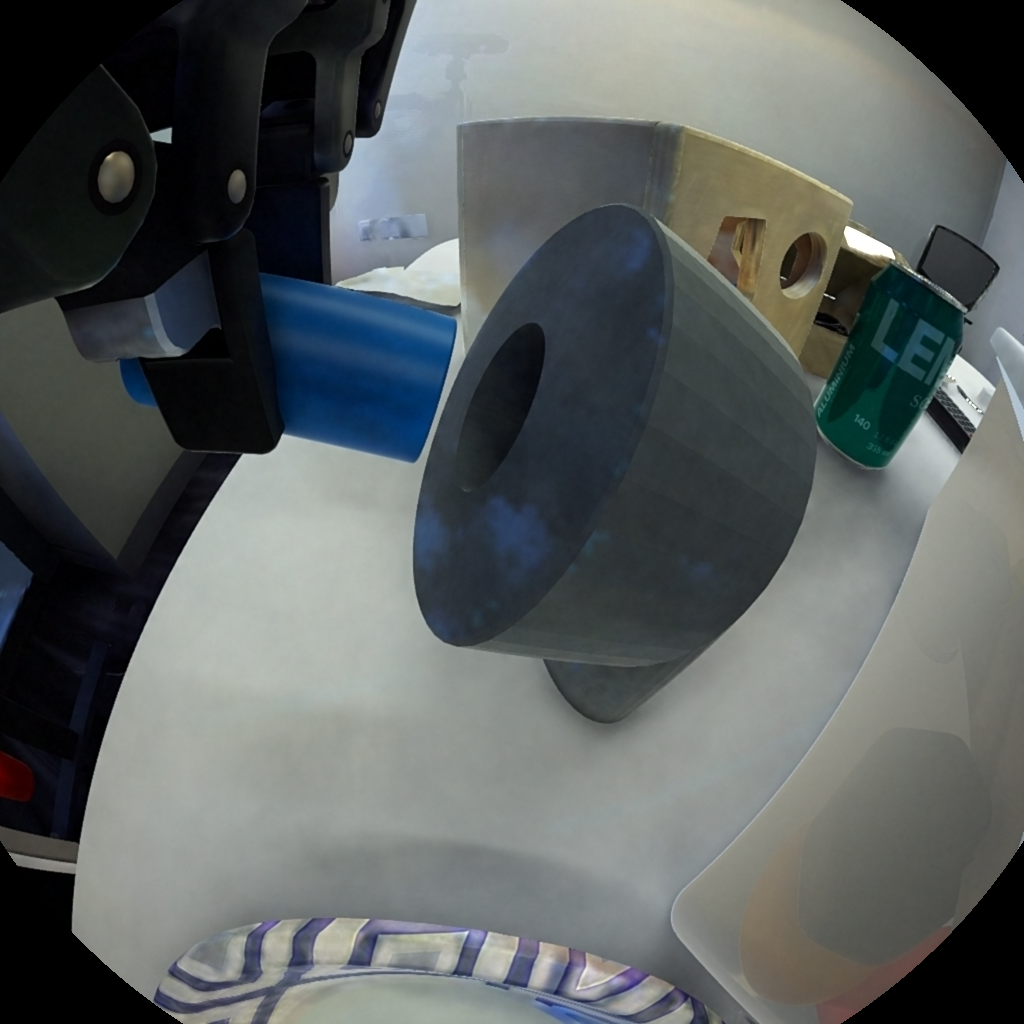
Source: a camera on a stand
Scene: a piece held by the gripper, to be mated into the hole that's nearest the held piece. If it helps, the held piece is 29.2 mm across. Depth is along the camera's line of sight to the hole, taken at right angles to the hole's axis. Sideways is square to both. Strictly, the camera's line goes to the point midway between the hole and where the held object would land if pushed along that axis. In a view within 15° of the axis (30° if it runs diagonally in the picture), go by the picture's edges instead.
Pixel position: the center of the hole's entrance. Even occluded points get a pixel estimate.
(494, 404)

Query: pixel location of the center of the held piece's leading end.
(433, 390)

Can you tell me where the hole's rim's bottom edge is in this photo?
(460, 487)

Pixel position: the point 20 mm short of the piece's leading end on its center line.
(333, 366)

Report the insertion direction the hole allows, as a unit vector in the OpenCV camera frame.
[0.86, 0.28, 0.43]

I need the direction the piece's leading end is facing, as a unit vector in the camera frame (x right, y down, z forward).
[0.92, 0.20, 0.34]

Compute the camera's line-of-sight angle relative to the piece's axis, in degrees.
84

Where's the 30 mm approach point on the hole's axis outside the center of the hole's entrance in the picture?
(345, 347)

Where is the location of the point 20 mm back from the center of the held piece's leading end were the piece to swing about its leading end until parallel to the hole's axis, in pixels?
(336, 355)

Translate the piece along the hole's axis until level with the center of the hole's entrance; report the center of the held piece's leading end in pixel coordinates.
(485, 411)

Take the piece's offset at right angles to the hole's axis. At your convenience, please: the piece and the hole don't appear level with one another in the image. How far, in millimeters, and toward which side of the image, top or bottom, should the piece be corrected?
Toward the top, 2 mm

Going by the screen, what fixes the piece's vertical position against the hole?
Bring it higher

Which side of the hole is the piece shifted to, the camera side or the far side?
The far side, 4 mm.

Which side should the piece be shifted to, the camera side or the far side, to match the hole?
The camera side, 4 mm.

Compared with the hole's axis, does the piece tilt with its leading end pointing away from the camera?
no
